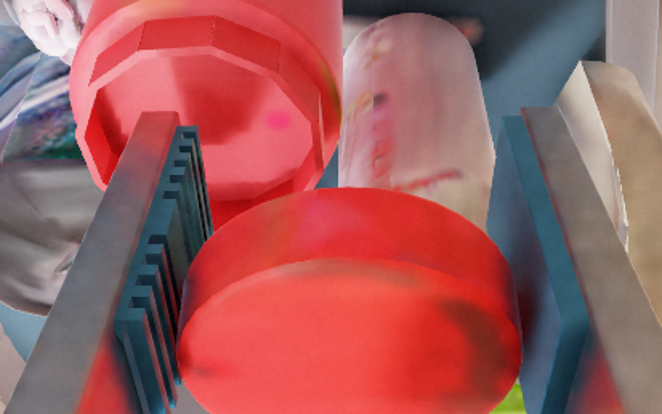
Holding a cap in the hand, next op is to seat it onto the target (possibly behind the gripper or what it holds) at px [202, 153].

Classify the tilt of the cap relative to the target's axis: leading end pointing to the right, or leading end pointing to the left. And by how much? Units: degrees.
right, 1°
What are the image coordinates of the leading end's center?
(348, 306)
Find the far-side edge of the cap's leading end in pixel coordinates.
(330, 394)
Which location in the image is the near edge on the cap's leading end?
(373, 183)
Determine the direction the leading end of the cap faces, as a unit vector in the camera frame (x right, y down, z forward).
[0.02, -0.78, 0.62]
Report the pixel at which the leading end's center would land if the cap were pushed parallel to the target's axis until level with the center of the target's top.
(346, 162)
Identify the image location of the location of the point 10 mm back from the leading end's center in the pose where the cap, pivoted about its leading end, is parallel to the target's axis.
(349, 363)
